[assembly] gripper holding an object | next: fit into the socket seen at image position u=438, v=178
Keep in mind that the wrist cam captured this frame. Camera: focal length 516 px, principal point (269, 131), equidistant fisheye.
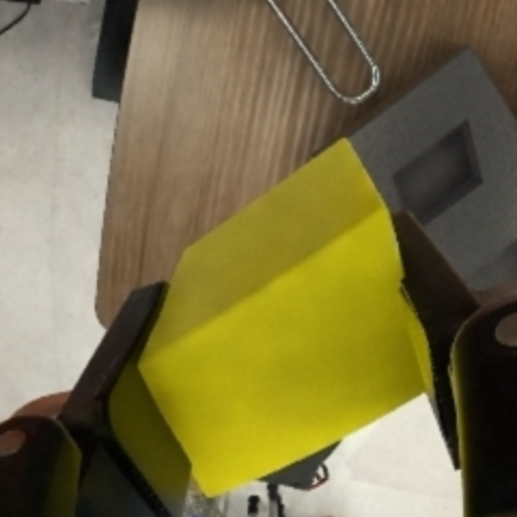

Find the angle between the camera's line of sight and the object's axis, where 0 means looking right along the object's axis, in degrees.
25
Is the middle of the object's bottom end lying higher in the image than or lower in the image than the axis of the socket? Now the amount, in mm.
13.7 mm higher
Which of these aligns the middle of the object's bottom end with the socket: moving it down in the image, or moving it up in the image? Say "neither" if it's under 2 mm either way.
Down
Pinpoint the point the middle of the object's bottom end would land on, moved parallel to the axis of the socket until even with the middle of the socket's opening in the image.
(284, 147)
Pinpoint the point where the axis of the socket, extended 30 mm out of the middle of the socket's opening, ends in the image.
(461, 198)
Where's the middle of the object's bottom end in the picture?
(283, 258)
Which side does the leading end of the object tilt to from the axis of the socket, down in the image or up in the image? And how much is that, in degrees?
1° up
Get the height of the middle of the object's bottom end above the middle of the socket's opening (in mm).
115.1
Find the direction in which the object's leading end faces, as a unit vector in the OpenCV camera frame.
[0.03, -0.19, 0.98]
